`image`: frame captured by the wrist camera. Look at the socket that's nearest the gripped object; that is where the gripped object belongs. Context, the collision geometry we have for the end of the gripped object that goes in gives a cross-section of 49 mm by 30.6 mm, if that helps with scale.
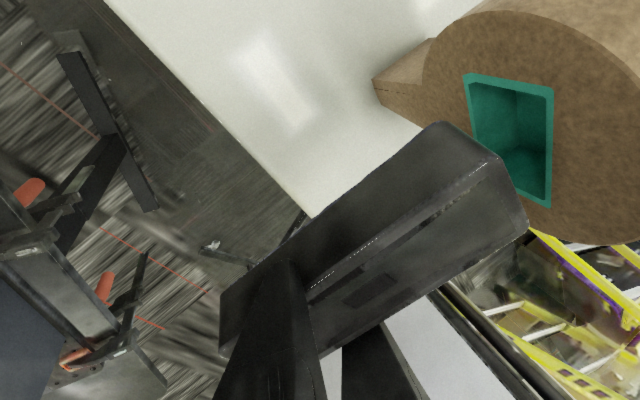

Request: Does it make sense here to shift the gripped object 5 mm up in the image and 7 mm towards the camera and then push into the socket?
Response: No. That move goes the wrong way. Swing the gripped object's tail end 16° towards the camera, pivoting on its leading end. Shift the gripped object 5 mm up in the image and 7 mm away from the camera. Then slide it straight in.

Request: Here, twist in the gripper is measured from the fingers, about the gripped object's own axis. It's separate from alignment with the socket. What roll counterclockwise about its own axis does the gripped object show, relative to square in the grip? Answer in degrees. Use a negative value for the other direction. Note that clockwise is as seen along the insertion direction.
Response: 9

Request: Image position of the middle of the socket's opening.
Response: (507, 142)

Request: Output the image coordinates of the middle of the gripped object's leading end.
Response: (489, 171)

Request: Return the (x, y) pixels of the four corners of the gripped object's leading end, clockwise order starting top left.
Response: (443, 113), (503, 154), (534, 227), (480, 182)

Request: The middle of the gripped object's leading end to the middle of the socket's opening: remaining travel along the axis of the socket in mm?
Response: 17 mm

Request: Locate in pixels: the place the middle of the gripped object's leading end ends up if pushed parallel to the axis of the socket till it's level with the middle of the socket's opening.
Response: (526, 144)

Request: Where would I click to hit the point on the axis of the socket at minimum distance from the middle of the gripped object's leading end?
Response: (473, 167)

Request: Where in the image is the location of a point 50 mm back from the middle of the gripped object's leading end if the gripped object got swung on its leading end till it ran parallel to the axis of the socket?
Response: (380, 251)
